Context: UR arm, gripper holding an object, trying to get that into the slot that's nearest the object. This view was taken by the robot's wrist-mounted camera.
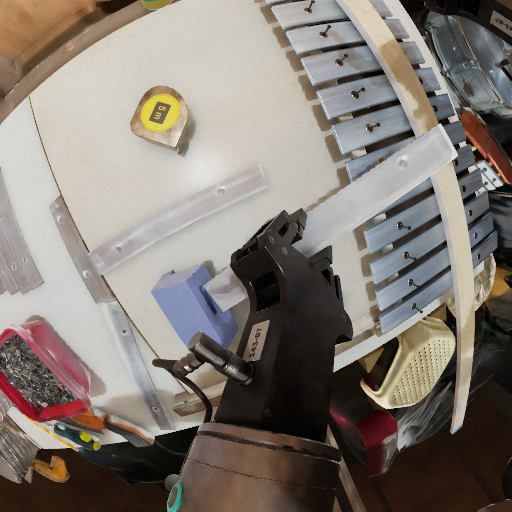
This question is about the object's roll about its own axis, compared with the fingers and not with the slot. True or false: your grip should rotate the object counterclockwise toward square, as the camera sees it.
True
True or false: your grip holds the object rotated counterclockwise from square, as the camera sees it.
False
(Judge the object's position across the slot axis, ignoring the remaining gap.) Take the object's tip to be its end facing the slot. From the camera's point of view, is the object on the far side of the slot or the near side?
The far side
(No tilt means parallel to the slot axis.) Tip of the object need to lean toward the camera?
Yes
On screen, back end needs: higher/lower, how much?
Lower, 15°
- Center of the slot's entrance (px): [208, 300]
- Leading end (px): [213, 298]
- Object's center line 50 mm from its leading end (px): [253, 272]
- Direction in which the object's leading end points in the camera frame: [-0.75, 0.51, 0.41]
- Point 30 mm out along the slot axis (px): [234, 294]
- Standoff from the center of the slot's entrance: 3.8 mm
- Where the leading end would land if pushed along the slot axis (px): [210, 299]
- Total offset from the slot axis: 3.8 mm
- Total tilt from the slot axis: 15 degrees
